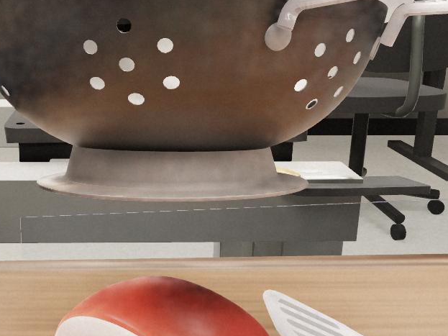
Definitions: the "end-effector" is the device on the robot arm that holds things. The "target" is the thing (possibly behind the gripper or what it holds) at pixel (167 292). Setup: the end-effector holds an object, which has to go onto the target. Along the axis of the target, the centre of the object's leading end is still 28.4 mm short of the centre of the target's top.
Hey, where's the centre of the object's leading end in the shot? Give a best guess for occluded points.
(170, 183)
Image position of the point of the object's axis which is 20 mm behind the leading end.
(171, 94)
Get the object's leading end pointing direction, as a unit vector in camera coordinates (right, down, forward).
[-0.01, 0.99, 0.11]
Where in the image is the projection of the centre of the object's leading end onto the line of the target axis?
(169, 180)
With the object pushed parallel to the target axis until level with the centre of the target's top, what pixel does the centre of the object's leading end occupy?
(167, 296)
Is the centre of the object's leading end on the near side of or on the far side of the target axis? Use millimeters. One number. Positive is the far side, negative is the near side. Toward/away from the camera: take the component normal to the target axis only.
-2.4
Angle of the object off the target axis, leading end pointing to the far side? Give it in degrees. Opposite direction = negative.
-10
